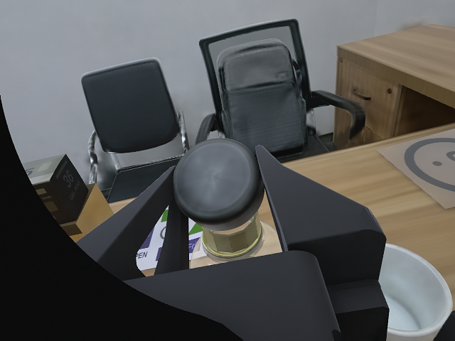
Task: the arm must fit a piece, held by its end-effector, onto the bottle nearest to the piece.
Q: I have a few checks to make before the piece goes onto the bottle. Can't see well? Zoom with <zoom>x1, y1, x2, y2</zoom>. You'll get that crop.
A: <zoom>150, 120, 340, 310</zoom>
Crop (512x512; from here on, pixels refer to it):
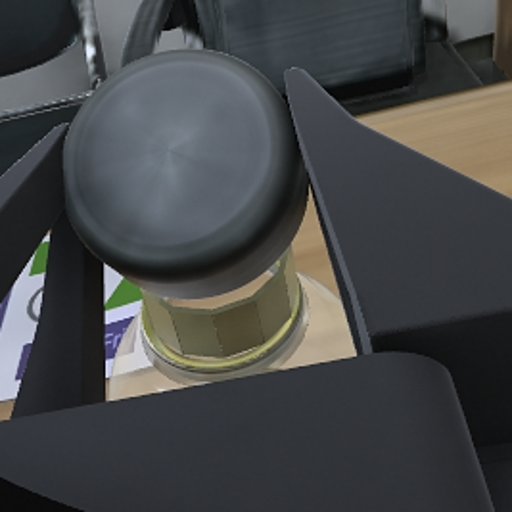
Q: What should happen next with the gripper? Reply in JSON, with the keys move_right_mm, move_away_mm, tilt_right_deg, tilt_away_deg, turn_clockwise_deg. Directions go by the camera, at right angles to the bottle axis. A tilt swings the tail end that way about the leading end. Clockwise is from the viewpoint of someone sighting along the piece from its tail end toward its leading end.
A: {"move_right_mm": -0.4, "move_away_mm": 14.7, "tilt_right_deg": 9, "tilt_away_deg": 29, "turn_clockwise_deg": 0}
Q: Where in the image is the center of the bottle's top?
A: (211, 252)
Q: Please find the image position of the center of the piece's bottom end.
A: (196, 186)
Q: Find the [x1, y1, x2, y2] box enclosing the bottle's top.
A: [134, 200, 290, 314]
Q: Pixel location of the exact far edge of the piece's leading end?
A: (163, 94)
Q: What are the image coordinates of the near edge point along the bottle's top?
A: (225, 311)
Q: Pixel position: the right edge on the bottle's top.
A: (288, 232)
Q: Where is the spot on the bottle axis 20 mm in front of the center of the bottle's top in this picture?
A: (193, 184)
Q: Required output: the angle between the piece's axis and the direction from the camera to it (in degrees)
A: 24 degrees
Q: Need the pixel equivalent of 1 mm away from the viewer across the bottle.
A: 3.1
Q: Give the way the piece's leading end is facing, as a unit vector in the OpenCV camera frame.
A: [0.23, 0.39, 0.89]
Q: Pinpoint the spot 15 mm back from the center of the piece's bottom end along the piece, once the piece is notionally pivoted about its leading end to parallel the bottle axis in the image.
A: (180, 120)
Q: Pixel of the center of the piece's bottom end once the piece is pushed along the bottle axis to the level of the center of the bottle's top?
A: (224, 299)
